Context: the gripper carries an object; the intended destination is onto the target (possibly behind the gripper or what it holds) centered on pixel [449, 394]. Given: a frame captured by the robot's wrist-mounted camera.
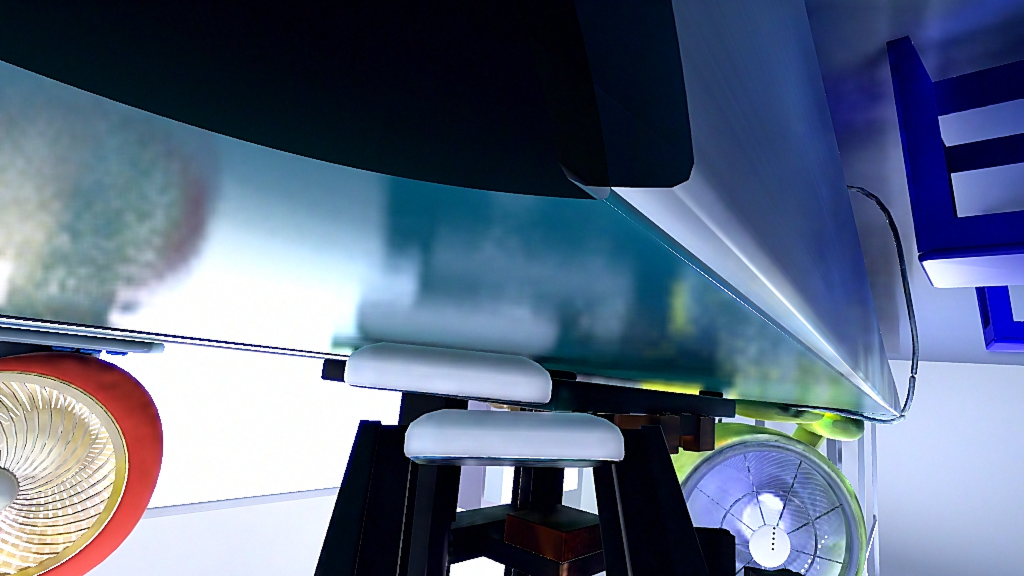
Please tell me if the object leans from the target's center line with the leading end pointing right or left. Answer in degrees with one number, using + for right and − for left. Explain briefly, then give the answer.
Leading end at (511, 417)
10 mm back along its center line: (510, 460)
If it were straight, that would be at (507, 460)
The difference has a component of 2.9 px right
At about 4.23 px/mm, that's 2.9 / 4.23 = 0.7 mm
Its rear end leans asin(0.7 / 10) = 4° that way, so its leading end points left
So: -4
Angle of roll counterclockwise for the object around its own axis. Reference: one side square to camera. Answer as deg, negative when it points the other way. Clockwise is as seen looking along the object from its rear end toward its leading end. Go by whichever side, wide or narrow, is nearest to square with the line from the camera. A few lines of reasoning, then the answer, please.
Across its leading end, its midline runs from (425, 414) to (594, 419)
Square to the camera, that would run from (426, 415) to (596, 418)
So it's rolled about 6° clockwise
So: -6
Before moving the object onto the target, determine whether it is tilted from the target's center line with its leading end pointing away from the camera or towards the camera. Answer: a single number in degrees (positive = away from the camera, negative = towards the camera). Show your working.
Leading end at (511, 417)
10 mm back along its center line: (510, 460)
If it were straight, that would be at (507, 460)
The difference has a component of 1.3 px towards the camera
At about 0.67 px/mm, that's 1.3 / 0.67 = 1.9 mm
Its rear end leans asin(1.9 / 10) = 11° that way, so its leading end points away from the camera
So: +11
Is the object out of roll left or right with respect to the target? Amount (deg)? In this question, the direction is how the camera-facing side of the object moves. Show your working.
Across its leading end, its midline runs from (425, 414) to (594, 419)
Matched to the target, that would run from (425, 414) to (595, 419)
So it's rolled about 1° right
So: Right, 1 degree
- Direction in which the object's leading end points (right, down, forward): [0.02, -0.93, 0.36]
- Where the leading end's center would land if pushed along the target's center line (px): (512, 401)
